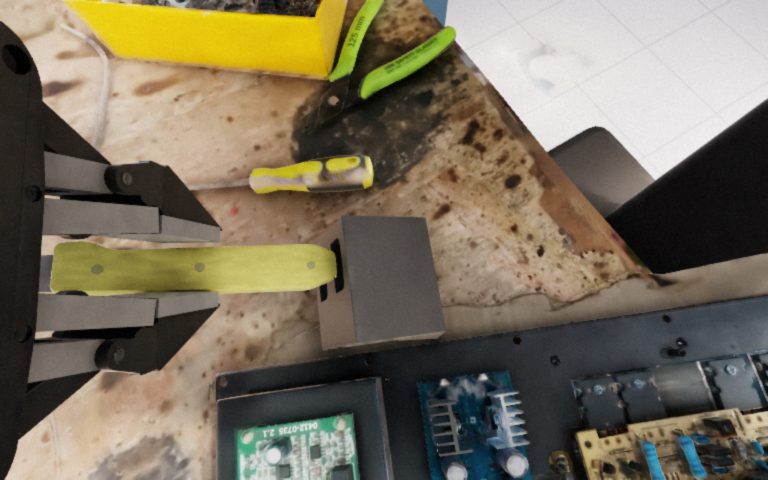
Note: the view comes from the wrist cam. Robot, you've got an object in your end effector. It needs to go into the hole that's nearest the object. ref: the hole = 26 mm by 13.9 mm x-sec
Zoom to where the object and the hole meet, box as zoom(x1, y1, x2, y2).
zoom(160, 170, 370, 380)
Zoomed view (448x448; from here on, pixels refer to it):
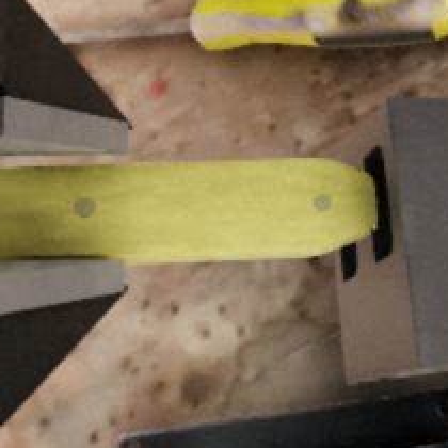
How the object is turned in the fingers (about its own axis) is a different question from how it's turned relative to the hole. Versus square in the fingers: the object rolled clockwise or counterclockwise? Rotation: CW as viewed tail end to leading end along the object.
Counterclockwise
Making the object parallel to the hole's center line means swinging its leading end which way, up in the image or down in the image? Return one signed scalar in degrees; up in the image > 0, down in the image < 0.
+1
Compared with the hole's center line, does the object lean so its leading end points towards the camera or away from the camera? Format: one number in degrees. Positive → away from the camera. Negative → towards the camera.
-2
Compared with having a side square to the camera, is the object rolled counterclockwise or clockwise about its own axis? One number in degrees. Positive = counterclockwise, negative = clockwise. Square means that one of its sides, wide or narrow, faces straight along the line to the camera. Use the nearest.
+13
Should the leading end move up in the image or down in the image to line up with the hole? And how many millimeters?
0 mm
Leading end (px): (373, 204)
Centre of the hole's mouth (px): (378, 203)
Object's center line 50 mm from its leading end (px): (140, 210)
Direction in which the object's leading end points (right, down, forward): [0.91, 0.00, 0.42]
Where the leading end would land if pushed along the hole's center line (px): (377, 203)
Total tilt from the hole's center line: 2 deg
